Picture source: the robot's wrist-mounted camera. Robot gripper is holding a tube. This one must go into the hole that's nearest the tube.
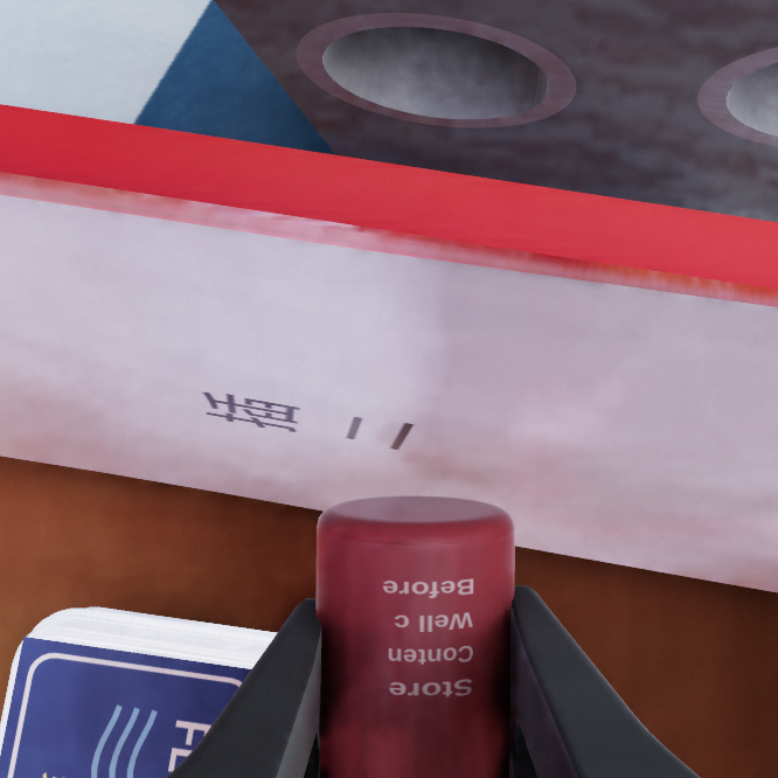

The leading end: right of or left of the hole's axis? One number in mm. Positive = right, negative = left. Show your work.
Leading end at (415,507), hole at (435,78)
Gap along the axis ≈ 51.1 mm
Pushed straight in, it lands at (472,83)
Its miss has a component of 36.9 px right
Scale that way ≈ 8.26 px/mm
Offset = 36.9 / 8.26 = 4.5 mm
So: 4.5

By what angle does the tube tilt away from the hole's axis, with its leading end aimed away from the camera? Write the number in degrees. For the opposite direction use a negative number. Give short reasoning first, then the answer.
If it were straight, the tube would be seen about 93° from end-on
It's seen about 100° from end-on
Its rear end leans 100 - 93 = 7° farther from the camera, so its leading end points closer to the camera
So: -7

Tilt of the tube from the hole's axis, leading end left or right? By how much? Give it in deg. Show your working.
Leading end at (415,507)
20 mm back along its center line: (414,683)
If it were straight, that would be at (391,687)
The difference has a component of 22.4 px right
At about 8.84 px/mm, that's 22.4 / 8.84 = 2.5 mm
Its rear end leans asin(2.5 / 20) = 7° that way, so its leading end points left
So: Left, 7°

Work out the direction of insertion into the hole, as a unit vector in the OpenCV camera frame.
[0.13, -0.98, 0.12]

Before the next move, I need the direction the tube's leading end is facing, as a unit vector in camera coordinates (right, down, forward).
[0.01, -1.00, 0.01]

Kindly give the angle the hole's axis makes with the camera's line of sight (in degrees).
67°

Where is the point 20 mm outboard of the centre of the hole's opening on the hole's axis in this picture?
(413,238)
